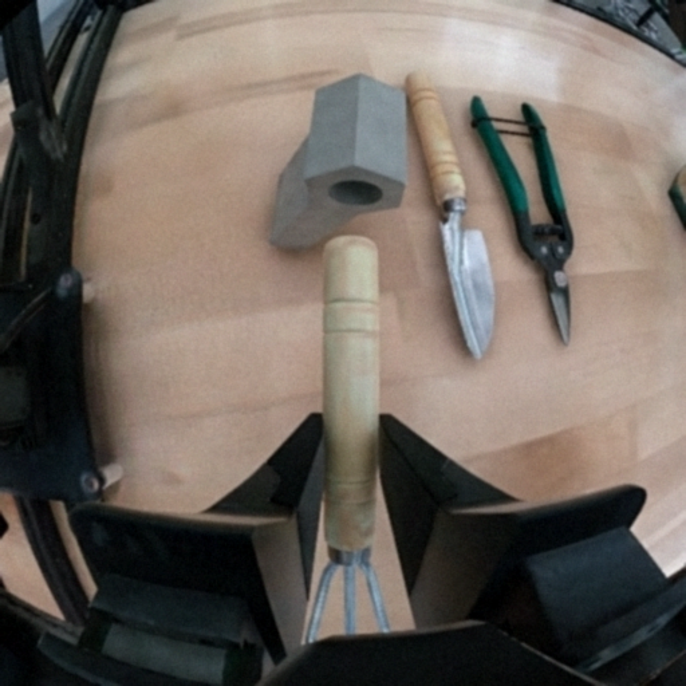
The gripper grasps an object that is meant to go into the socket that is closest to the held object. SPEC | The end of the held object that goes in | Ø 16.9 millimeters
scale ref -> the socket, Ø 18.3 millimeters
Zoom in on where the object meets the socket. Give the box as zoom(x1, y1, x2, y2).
zoom(220, 130, 580, 490)
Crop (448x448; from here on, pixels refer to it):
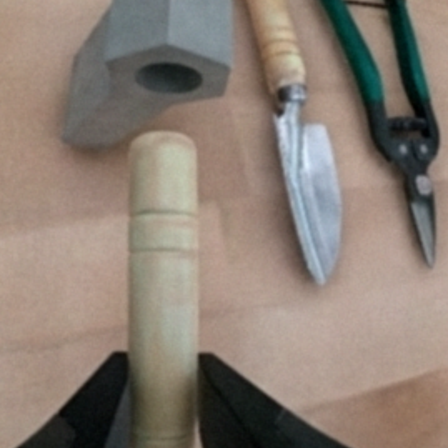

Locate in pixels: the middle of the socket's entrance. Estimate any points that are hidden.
(168, 79)

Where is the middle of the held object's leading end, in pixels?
(162, 138)

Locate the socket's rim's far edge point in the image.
(167, 93)

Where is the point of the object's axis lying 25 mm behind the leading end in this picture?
(162, 235)

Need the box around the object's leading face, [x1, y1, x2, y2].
[132, 127, 192, 147]

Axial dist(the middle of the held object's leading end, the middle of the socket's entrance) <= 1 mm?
no

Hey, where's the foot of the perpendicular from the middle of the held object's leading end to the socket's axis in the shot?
(164, 138)

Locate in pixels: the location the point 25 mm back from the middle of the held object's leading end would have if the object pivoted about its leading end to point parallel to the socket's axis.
(156, 235)

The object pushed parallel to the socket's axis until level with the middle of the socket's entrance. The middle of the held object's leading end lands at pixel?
(166, 78)

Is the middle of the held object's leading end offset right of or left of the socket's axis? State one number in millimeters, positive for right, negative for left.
-1

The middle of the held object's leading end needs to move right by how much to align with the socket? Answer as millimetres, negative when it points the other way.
1

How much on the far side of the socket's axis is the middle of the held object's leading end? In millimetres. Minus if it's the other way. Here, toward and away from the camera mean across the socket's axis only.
0

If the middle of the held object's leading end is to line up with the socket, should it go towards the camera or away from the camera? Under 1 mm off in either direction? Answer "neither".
neither

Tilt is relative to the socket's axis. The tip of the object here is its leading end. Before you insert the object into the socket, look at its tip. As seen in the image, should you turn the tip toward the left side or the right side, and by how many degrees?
The right side, 4 degrees
